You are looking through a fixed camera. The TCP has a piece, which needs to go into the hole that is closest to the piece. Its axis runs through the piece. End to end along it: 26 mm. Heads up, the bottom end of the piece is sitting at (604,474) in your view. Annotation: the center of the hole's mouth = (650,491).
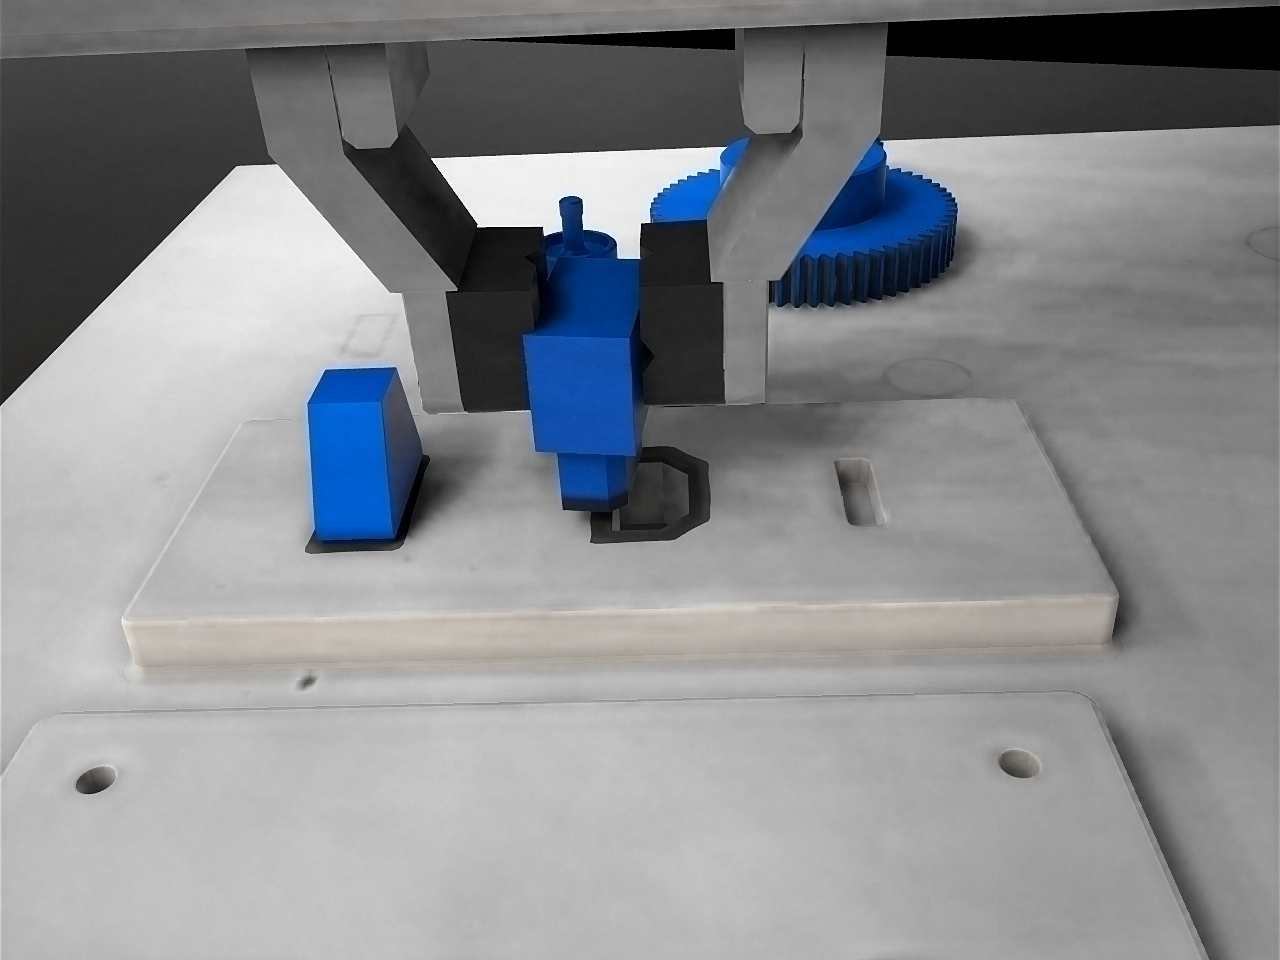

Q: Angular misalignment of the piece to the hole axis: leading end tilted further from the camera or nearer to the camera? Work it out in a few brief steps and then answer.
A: Leading end at (604,474)
20 mm back along its center line: (595,339)
If it were straight, that would be at (595,334)
The difference has a component of 4.2 px nearer to the camera
At about 3.4 px/mm, that's 4.2 / 3.4 = 1.2 mm
Its upper end leans asin(1.2 / 20) = 3° that way, so its leading end points further from the camera
So: further
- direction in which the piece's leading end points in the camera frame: [0.04, 0.82, 0.57]
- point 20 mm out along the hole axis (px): (644,354)
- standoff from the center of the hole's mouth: 3.1 mm
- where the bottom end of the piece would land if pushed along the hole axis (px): (606,494)
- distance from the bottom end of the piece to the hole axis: 5.9 mm
